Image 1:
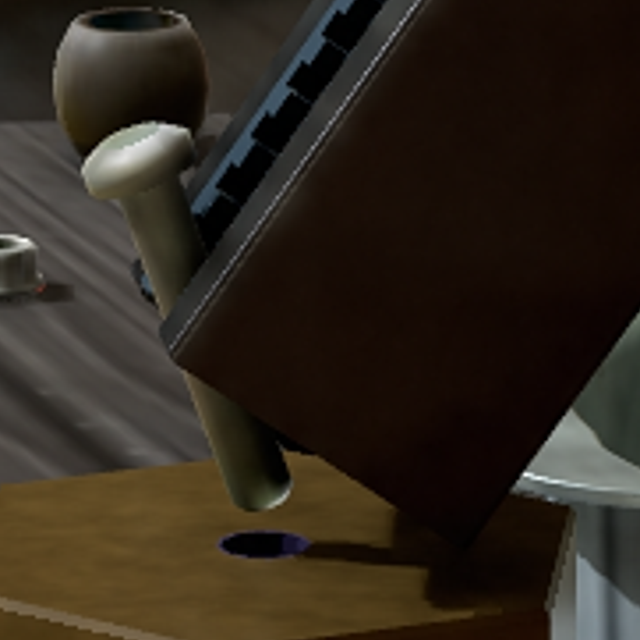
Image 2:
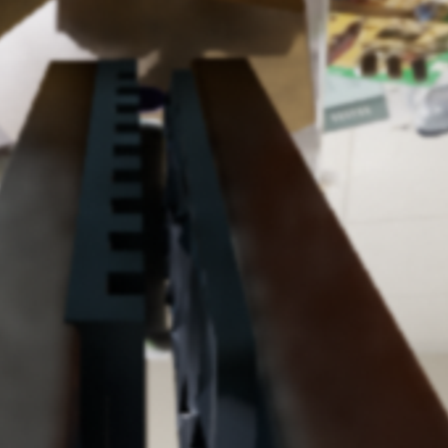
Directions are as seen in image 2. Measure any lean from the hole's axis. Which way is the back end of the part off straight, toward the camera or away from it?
Away from the camera, by 20°.
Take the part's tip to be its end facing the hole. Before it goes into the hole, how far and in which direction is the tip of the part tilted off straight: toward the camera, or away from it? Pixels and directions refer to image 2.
20° toward the camera
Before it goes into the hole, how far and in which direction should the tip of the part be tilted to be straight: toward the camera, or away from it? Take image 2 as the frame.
20° away from the camera
